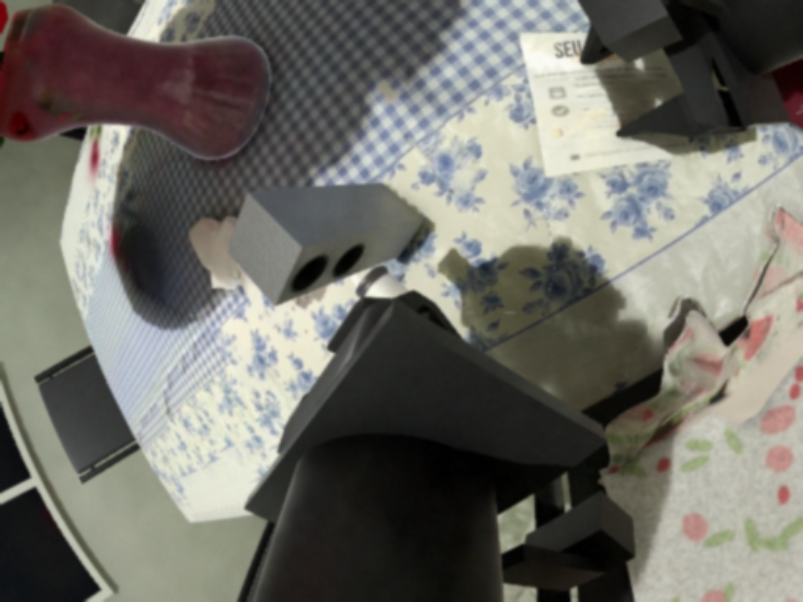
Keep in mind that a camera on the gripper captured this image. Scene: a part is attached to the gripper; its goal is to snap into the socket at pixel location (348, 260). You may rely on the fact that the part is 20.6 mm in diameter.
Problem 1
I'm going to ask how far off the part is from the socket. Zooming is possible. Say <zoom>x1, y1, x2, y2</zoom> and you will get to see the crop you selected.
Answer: <zoom>300, 170, 460, 330</zoom>
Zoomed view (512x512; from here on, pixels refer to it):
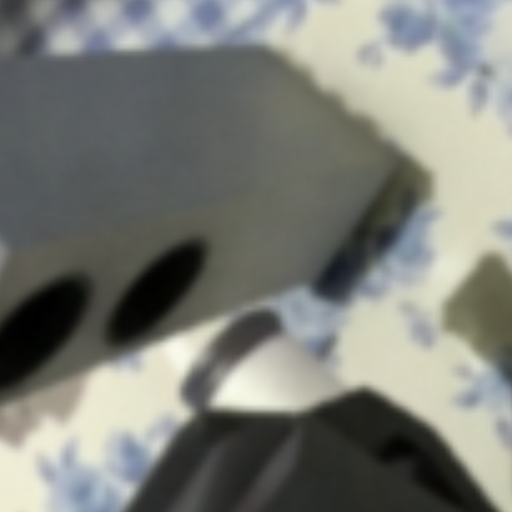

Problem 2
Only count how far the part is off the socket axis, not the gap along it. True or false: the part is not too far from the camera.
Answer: True

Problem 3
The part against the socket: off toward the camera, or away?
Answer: toward the camera

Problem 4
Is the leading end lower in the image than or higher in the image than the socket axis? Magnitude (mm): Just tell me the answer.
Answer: higher, 0.2 mm

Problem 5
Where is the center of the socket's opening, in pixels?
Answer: (157, 292)

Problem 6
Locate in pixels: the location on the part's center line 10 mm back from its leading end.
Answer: (268, 396)

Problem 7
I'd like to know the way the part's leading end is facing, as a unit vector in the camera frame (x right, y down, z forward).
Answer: [-0.72, -0.67, 0.20]

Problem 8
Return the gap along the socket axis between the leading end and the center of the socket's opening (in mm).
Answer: 20.0 mm

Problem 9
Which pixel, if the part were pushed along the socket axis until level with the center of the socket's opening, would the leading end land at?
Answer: (139, 274)

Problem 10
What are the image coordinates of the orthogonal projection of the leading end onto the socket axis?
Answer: (237, 369)

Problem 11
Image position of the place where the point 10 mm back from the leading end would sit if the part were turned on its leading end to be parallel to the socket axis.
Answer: (268, 396)
